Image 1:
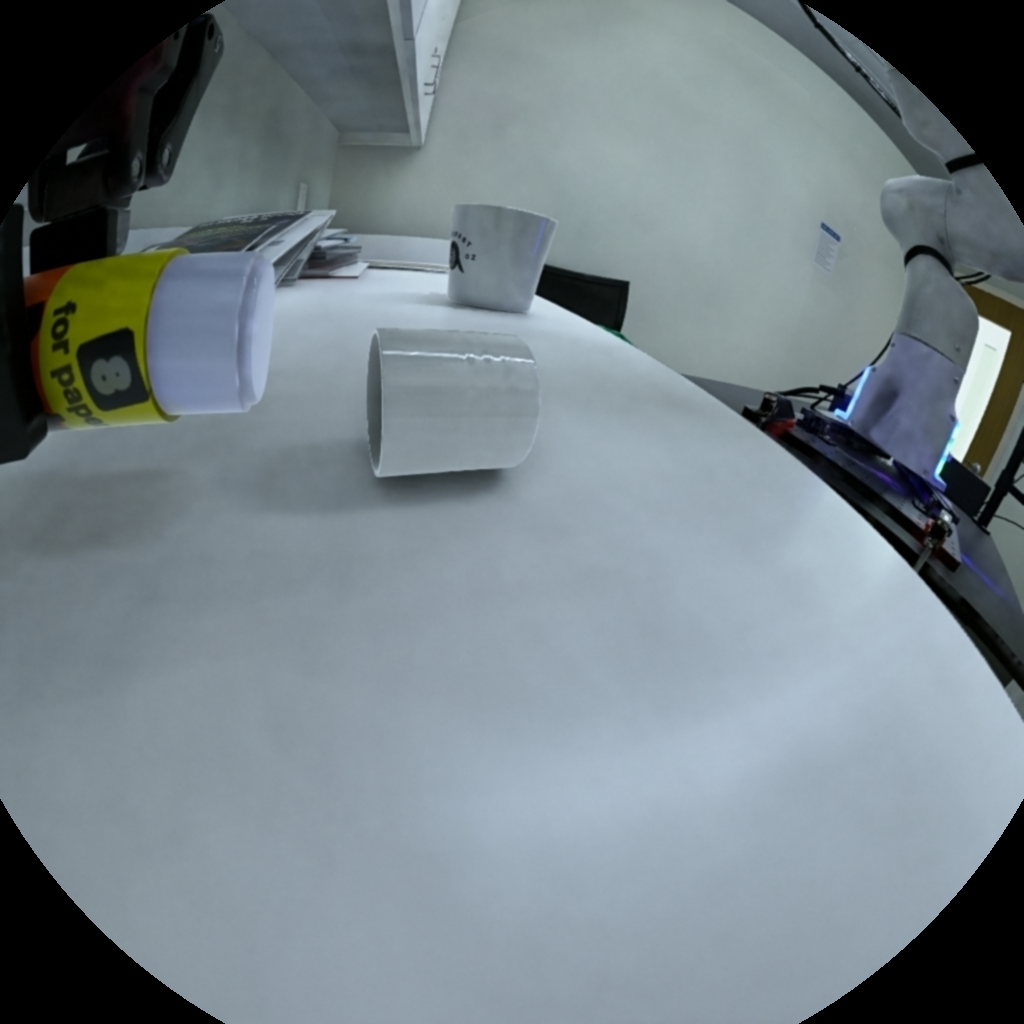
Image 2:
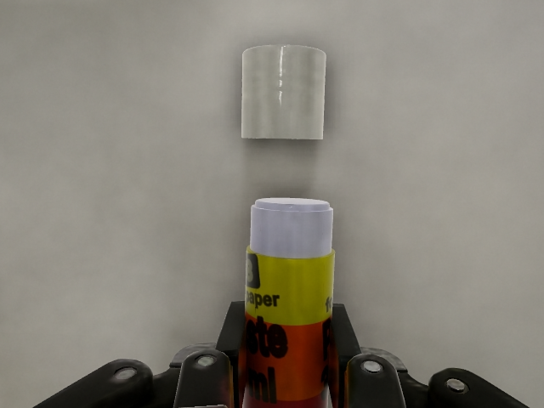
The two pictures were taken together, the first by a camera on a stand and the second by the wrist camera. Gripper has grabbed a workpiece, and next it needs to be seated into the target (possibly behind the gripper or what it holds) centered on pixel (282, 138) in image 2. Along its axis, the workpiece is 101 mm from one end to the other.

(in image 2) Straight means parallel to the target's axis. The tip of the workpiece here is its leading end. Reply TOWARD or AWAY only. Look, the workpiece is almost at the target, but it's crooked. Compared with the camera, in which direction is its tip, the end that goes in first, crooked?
AWAY
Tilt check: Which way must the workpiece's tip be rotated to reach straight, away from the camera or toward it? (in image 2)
The tip must be rotated 4° toward the camera.
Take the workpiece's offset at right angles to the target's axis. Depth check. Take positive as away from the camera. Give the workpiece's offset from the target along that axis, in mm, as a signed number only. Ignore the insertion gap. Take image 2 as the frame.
-15.7
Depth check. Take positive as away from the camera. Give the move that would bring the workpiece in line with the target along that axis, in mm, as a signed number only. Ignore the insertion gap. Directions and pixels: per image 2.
+15.7
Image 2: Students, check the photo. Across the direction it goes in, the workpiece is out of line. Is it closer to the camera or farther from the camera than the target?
Closer
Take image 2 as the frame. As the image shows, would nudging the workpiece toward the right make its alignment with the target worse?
Yes
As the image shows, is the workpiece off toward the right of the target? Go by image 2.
Yes
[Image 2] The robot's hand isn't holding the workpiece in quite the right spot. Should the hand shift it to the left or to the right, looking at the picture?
It should shift it to the left.
